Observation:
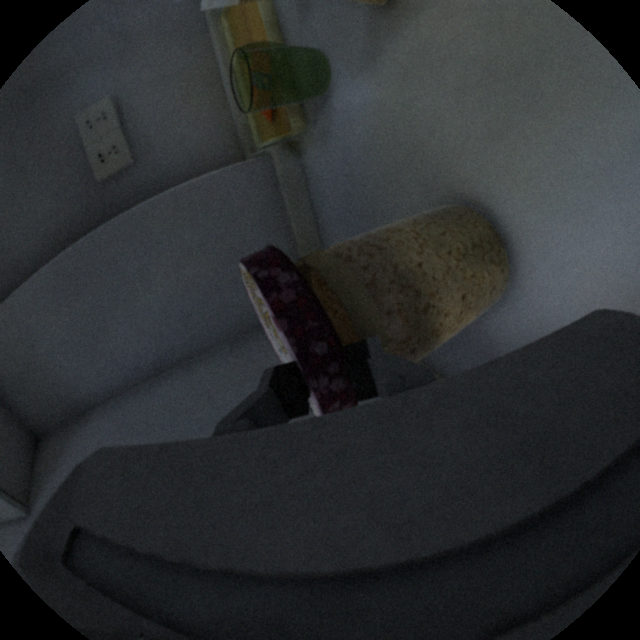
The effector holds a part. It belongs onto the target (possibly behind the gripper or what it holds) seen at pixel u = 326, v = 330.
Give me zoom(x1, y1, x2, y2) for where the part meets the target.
zoom(170, 100, 520, 450)
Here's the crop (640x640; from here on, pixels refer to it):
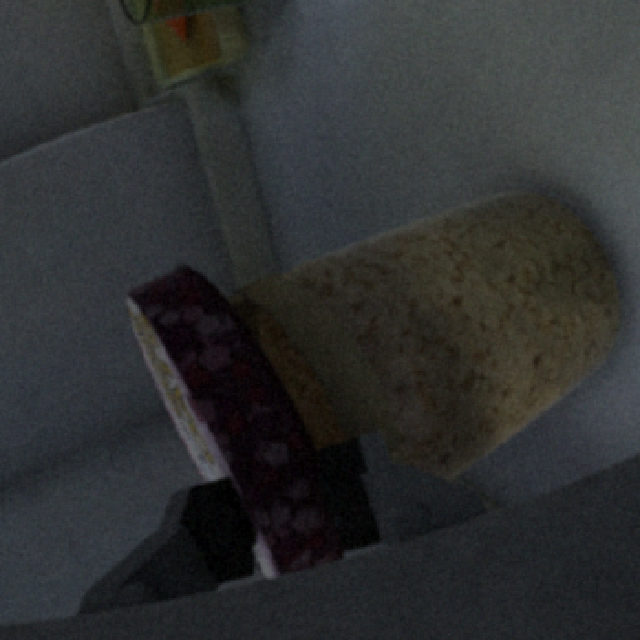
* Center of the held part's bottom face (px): (249, 421)
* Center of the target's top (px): (286, 420)
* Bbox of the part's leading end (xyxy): [175, 263, 347, 566]
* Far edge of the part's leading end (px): (228, 434)
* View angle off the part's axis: 78°
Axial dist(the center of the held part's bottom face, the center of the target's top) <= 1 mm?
No
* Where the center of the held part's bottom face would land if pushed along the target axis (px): (288, 401)
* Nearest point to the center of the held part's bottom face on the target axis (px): (250, 439)
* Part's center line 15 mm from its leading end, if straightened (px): (206, 443)
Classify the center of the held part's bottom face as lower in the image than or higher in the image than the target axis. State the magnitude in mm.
Higher, 5.3 mm
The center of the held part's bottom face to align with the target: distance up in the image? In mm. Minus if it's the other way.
-5.3
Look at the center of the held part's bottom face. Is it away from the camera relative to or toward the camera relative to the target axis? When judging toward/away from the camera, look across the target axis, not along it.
Toward
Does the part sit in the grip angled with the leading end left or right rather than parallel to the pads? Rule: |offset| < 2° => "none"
Right
